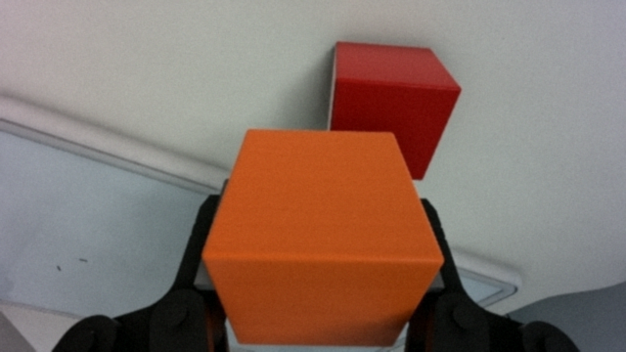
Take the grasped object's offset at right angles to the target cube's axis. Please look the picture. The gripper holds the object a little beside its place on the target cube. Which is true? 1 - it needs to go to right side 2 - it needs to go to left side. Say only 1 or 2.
1
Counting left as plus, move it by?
-29.4 mm
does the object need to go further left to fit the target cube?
no
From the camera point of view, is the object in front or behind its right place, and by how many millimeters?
Behind, 1.3 mm
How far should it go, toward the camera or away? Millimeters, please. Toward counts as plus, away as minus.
+1.3 mm
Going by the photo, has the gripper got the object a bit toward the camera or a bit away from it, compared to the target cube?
A bit away from the camera, 1.3 mm.
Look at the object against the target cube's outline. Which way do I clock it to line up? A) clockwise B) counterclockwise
A
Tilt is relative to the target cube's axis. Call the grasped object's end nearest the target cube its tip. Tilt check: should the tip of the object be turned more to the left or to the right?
right
